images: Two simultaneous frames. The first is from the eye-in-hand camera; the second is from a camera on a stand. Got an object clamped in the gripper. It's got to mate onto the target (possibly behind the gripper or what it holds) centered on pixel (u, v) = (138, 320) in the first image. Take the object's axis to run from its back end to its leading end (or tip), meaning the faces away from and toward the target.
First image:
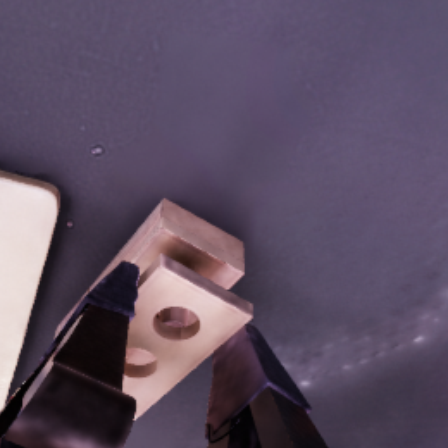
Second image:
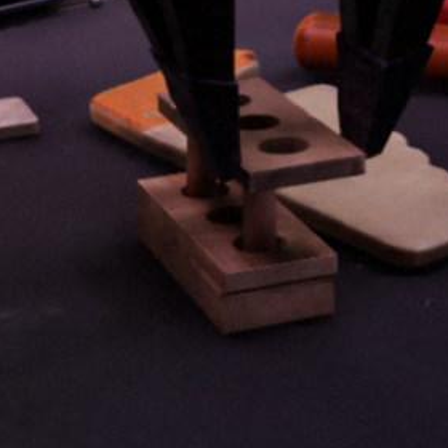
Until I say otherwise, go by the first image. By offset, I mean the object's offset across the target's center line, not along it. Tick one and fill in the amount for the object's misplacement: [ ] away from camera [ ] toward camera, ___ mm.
Toward camera, 9.1 mm

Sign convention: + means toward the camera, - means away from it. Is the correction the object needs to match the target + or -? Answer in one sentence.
The correction is -.
